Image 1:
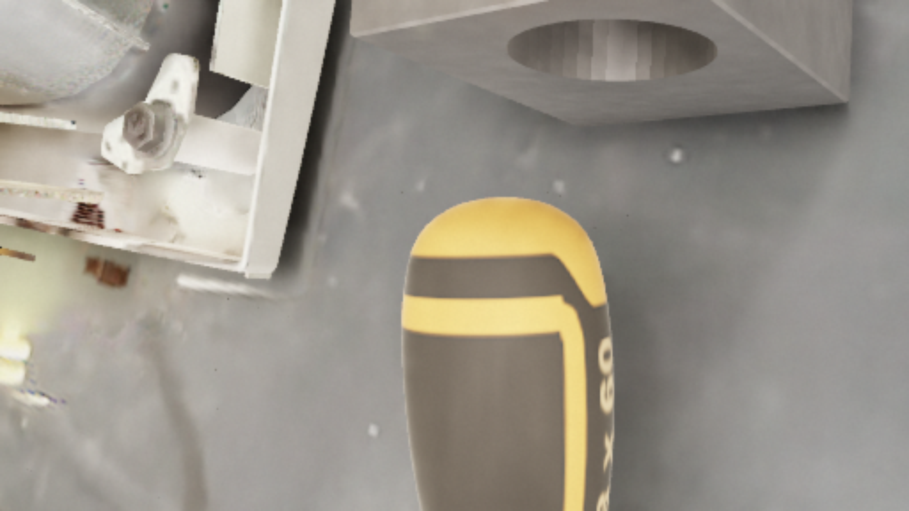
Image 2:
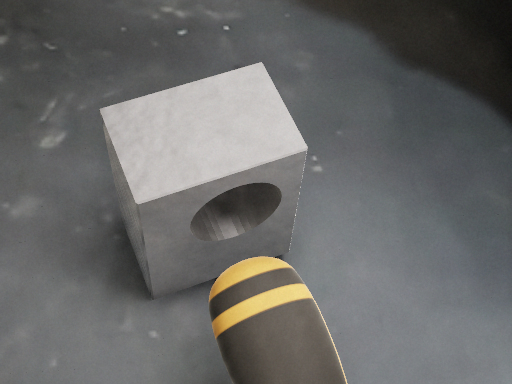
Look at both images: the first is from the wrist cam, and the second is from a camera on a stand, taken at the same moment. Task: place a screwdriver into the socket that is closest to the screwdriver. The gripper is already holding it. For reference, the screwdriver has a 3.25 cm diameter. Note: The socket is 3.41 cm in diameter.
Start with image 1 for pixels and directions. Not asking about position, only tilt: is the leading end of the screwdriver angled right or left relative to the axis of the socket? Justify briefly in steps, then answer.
Leading end at x=499, y=197
30 mm back along its center line: x=505, y=390
If it were straight, that would be at x=488, y=393
The difference has a component of 16.3 px right
At about 6.53 px/mm, that's 16.3 / 6.53 = 2.5 mm
Its rear end leans asin(2.5 / 30) = 5° that way, so its leading end points left
So: Left

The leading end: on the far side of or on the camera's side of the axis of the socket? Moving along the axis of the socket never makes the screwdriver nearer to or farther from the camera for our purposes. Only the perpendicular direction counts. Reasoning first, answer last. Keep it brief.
Image 1: leading end at x=499, y=197, socket at x=610, y=53
Image 2: leading end at x=242, y=263, socket at x=236, y=212
Let g be the gap along the axis, d the offset away from image 1's camera, and s the offset to the right in image 1
s ≈ -16.1 mm
In image 1 it looks 22.0 mm out along the axis: 0.96 g + 0.29 d + 0.01 s = 22.0
In image 2 it looks -4.9 mm across the axis (right is positive): -0.72 d + 0.7 s = -4.9
Solving: g = 25.8 mm, d = -8.8 mm
So: Camera's side

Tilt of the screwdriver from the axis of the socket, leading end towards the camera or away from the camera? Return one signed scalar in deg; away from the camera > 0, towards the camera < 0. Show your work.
If it were straight, the screwdriver would be seen about 82° from end-on
It's seen about 90° from end-on
Its rear end leans 90 - 82 = 8° away from the camera, so its leading end points towards the camera
So: -8
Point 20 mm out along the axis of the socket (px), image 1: x=603, y=174
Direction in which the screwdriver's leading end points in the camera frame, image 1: [-0.03, -1.00, -0.05]
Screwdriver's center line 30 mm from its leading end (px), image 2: x=278, y=354
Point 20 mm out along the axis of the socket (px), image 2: x=258, y=261
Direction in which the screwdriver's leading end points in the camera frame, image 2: [-0.37, -0.87, 0.33]
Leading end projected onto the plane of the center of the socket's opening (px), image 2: x=212, y=196
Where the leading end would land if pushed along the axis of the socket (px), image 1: x=509, y=33

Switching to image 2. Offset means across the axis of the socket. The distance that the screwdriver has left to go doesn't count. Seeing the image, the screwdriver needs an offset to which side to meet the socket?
The right
